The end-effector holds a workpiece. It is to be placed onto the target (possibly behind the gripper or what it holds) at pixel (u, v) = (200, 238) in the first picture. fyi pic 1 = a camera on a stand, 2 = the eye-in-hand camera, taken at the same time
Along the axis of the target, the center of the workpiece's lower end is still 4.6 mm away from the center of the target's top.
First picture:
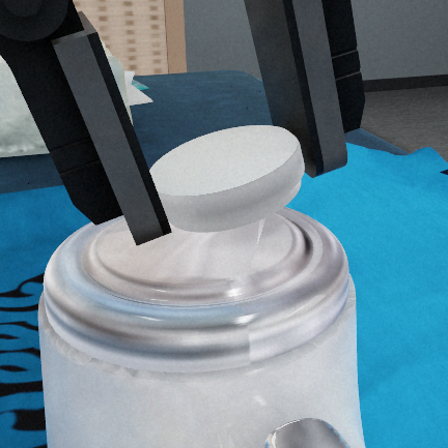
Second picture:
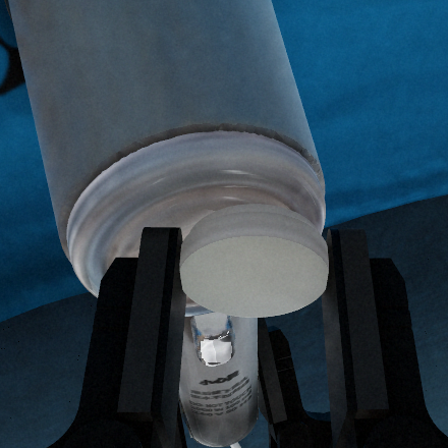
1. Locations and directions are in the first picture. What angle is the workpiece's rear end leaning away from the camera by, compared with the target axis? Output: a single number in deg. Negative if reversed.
-4

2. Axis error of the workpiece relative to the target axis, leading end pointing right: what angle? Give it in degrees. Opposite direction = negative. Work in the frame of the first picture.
14

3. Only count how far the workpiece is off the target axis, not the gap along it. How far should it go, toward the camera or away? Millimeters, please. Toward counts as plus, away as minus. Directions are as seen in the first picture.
+9.7 mm

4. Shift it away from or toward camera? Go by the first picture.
Toward
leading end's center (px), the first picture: (233, 195)
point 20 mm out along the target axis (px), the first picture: (195, 133)
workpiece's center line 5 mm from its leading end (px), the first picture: (226, 172)
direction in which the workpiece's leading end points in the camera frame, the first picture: [0.21, 0.84, 0.50]
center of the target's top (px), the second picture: (209, 258)
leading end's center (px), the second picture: (254, 246)
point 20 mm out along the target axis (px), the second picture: (230, 339)
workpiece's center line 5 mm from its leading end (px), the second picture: (254, 266)
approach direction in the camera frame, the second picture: [-0.29, -0.76, 0.58]
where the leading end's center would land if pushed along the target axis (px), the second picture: (249, 228)
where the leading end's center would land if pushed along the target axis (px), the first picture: (233, 216)

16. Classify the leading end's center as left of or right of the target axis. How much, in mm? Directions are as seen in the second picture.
right, 9.8 mm

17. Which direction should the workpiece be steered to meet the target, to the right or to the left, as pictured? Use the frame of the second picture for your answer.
It should be steered to the left.
